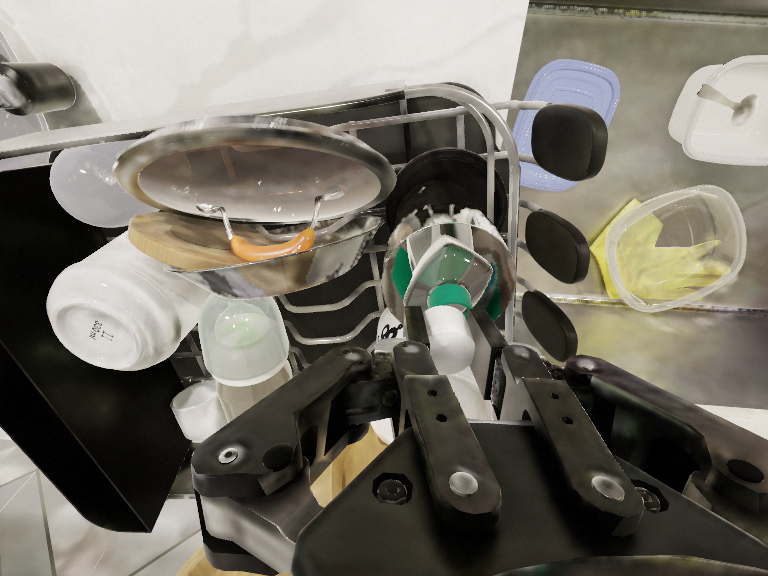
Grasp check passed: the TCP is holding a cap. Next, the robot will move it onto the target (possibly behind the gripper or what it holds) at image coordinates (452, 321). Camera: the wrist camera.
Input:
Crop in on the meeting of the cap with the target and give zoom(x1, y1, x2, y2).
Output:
zoom(380, 260, 500, 380)
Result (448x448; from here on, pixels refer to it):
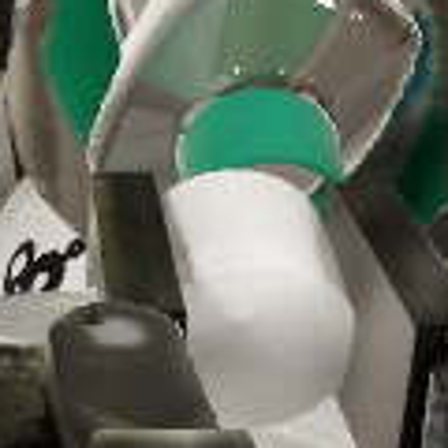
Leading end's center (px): (227, 253)
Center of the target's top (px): (270, 228)
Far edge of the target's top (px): (278, 294)
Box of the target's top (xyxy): [184, 157, 356, 294]
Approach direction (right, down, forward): [0.06, -0.51, 0.86]
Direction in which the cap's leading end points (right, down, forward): [-0.02, -0.49, 0.87]
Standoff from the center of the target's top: 3.4 mm
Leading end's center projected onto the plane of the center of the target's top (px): (225, 236)
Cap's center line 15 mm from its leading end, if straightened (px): (236, 336)
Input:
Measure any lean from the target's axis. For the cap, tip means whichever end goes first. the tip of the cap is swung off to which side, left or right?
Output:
left
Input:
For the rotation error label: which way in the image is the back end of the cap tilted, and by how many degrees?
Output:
Right, 5°
